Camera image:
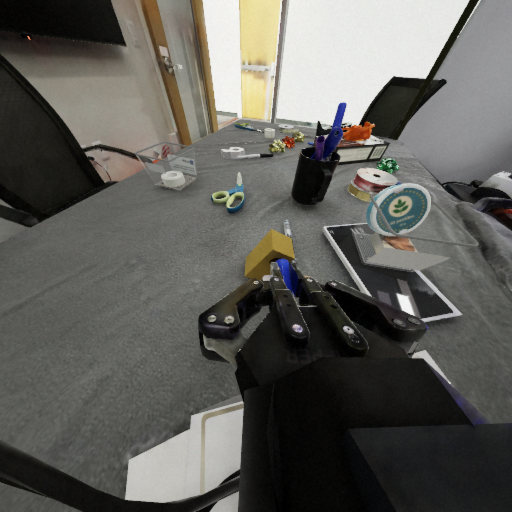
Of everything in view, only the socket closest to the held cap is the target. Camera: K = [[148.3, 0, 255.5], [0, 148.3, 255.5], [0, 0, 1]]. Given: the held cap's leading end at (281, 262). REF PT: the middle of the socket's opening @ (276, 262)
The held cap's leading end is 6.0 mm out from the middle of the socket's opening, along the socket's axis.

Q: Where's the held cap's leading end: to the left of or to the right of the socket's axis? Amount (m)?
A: Right, 0.006 m
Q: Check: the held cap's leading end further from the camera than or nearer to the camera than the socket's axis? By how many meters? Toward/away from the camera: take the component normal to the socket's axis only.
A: Hard to tell from this view: somewhere between 0.012 m nearer and 0.002 m nearer. A closer look or another angle would help.
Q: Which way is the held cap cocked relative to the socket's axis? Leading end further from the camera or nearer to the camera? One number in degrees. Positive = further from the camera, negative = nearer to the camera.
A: 1
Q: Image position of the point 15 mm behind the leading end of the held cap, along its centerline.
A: (282, 272)
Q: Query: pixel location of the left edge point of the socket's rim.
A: (269, 263)
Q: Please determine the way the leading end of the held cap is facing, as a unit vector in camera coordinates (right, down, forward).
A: [0.01, -0.78, 0.63]
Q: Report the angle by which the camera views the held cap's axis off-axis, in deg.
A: 54°
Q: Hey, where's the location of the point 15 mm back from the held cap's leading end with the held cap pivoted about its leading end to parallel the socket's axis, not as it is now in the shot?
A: (282, 272)
